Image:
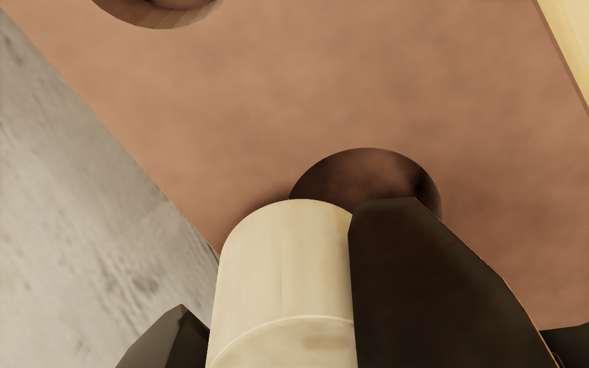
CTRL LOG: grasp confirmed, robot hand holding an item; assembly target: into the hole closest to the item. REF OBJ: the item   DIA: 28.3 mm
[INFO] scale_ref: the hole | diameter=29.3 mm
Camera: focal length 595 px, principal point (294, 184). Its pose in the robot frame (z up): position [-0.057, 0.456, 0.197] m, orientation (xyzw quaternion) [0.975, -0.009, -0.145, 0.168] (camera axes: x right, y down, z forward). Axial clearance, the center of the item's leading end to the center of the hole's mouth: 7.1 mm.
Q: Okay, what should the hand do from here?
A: Move the item 12 mm right and 4 mm toward the camera. Then guide it straight in.
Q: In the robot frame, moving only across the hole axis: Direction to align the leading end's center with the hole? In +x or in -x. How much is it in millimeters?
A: 12 mm +x
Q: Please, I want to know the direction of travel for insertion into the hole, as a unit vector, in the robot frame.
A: [-0.27, 0.13, -0.95]
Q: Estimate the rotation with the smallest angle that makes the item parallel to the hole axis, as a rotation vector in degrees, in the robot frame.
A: [-2, -1, 0]
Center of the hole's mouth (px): (362, 220)
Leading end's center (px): (299, 266)
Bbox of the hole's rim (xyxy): [284, 148, 442, 285]
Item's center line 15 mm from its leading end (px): (303, 323)
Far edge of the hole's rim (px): (368, 284)
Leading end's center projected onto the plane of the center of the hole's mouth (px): (298, 245)
